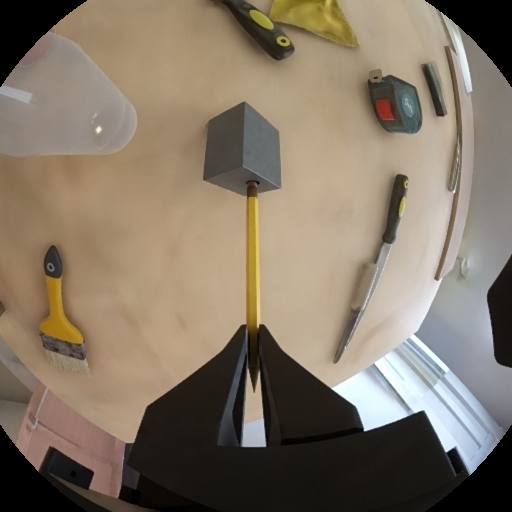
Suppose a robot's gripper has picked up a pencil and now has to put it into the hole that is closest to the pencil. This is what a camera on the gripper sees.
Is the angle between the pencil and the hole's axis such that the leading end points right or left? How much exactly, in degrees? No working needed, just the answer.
left, 1 deg

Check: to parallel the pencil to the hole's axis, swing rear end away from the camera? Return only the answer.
yes

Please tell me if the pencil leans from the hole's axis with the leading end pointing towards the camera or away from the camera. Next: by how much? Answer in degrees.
away, 18 deg

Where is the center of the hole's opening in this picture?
(252,183)

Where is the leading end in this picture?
(252,184)

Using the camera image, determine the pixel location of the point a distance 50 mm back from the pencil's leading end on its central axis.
(252,248)

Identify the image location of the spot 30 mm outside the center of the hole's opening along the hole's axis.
(252,223)

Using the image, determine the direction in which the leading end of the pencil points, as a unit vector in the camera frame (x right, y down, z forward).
[-0.01, -0.94, 0.34]

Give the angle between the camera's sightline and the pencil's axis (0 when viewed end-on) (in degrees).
50 deg

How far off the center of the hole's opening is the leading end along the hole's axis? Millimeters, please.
1.1 mm

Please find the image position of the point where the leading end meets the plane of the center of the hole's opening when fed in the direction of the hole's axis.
(252,182)
